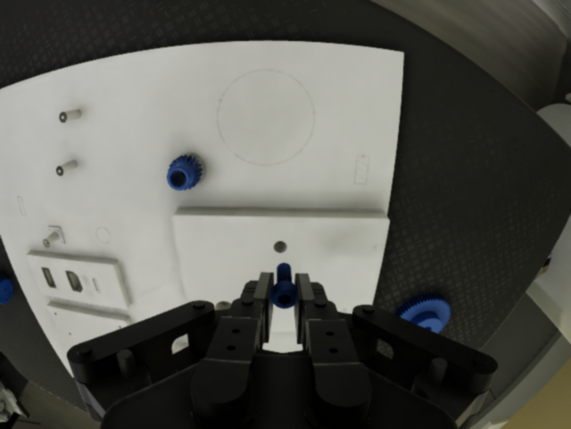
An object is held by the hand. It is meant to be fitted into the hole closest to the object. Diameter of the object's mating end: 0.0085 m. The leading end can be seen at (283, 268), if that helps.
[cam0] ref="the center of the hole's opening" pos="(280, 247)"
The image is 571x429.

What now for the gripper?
Shift the object 2.3 mm left and 4.4 mm farther from the camera. Then guide it straight in.
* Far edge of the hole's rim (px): (280, 252)
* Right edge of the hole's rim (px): (287, 247)
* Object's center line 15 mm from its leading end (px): (284, 283)
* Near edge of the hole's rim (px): (280, 241)
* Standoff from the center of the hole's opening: 32.0 mm
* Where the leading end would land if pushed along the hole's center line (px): (283, 241)
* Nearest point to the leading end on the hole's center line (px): (279, 274)
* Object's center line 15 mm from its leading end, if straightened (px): (283, 283)
